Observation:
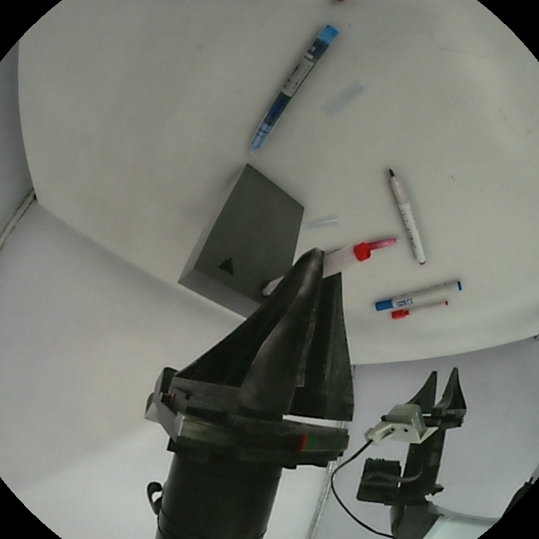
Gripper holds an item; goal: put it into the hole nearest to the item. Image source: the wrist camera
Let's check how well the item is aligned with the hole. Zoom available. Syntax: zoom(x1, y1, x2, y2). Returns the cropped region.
zoom(220, 260, 320, 360)
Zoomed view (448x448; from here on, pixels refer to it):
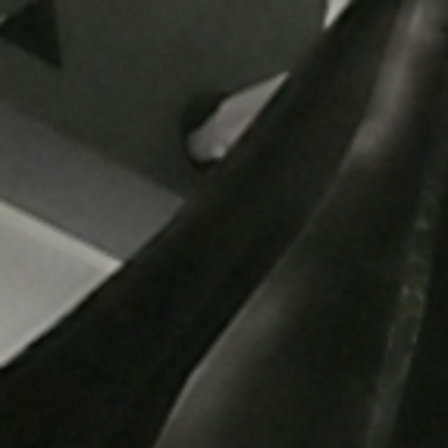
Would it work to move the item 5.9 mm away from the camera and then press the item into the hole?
No. Swing the item's rear end 3° away from the camera, pivoting on its leading end. Then make that move, and slide it straight in.
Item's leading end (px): (196, 147)
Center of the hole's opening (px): (219, 136)
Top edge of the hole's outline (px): (202, 90)
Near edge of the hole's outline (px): (183, 149)
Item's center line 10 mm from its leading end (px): (232, 132)
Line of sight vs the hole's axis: 40°
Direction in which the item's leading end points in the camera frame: [-0.55, 0.29, 0.78]
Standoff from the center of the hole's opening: 1.0 mm
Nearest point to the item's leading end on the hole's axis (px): (223, 135)
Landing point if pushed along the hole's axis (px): (192, 148)
